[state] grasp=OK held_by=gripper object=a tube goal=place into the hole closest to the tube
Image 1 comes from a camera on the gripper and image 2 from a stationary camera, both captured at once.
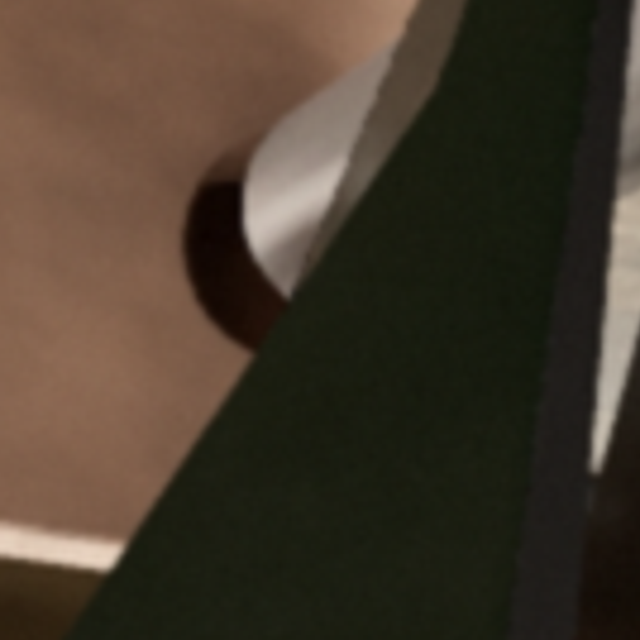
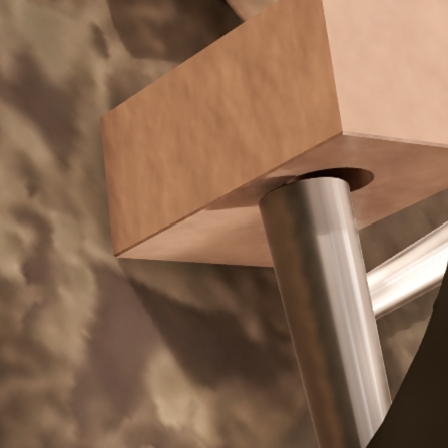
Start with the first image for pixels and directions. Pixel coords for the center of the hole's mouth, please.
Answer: (300, 242)
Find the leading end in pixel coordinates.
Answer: (354, 206)
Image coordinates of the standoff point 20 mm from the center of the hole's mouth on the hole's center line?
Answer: (366, 198)
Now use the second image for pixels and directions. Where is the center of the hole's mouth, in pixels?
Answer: (326, 183)
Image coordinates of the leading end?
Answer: (303, 194)
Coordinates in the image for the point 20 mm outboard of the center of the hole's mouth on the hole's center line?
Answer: (339, 269)
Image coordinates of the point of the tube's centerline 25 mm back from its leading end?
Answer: (326, 300)
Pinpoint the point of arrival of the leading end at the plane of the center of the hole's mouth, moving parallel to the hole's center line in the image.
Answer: (302, 187)
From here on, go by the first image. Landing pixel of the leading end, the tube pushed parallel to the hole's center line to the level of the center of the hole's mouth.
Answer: (350, 209)
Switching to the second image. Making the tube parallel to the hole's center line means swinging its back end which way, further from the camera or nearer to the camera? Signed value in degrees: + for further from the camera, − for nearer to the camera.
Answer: 0.8
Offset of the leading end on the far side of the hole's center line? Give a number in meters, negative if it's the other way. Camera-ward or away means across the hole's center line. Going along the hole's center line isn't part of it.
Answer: 0.000
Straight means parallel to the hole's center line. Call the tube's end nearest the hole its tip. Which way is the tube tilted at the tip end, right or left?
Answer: Left
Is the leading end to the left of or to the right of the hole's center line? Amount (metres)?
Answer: 0.006 m left
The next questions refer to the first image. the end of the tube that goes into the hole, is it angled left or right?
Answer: right
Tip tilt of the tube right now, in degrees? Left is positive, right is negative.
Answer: -3.0°
